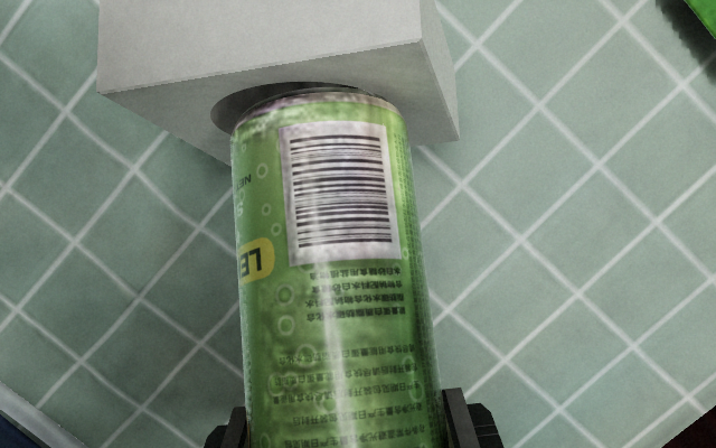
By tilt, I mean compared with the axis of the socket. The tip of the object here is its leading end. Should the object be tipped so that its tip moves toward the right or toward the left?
Its tip should move toward the right.

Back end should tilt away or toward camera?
away

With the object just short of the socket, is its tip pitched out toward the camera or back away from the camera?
Back away from the camera

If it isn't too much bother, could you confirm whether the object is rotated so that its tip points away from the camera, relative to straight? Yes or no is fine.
Yes

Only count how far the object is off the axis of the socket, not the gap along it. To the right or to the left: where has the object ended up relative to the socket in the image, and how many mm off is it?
To the right, 5.1 mm

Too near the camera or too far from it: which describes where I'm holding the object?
Too near the camera.

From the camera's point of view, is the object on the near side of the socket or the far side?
The near side.
